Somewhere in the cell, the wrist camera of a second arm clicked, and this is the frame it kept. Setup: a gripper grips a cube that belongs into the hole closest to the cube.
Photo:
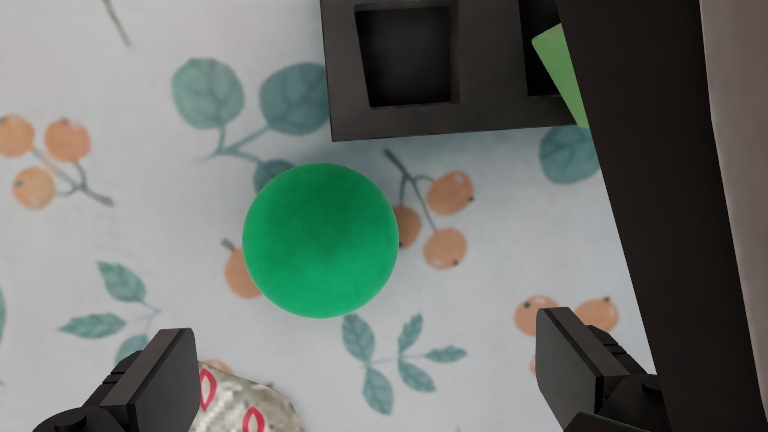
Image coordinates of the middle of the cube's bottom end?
x=595, y=62
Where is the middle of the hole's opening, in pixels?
x=569, y=44
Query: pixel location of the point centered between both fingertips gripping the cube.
x=613, y=61
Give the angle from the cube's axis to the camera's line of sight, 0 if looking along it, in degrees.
26°
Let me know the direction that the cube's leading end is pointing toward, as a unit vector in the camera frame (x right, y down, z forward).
[-0.11, -0.18, 0.98]
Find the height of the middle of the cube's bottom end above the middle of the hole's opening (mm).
8 mm
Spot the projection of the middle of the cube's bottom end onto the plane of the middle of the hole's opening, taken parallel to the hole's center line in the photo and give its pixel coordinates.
x=587, y=63
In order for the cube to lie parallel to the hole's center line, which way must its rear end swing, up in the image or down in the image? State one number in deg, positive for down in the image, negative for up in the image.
2
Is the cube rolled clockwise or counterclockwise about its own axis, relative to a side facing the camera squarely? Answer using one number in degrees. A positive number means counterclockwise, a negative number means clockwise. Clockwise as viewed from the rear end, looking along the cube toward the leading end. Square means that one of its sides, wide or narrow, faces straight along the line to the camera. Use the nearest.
19
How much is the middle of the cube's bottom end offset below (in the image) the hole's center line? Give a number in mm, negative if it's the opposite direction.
8
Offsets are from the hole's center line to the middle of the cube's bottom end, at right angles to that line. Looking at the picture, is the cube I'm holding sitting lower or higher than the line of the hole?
lower
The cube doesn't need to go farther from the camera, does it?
No, it doesn't.
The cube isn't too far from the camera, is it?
Yes, it is.
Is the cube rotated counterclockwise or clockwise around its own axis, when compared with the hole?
Counterclockwise
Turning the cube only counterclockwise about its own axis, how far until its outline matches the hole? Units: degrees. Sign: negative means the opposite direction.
-24
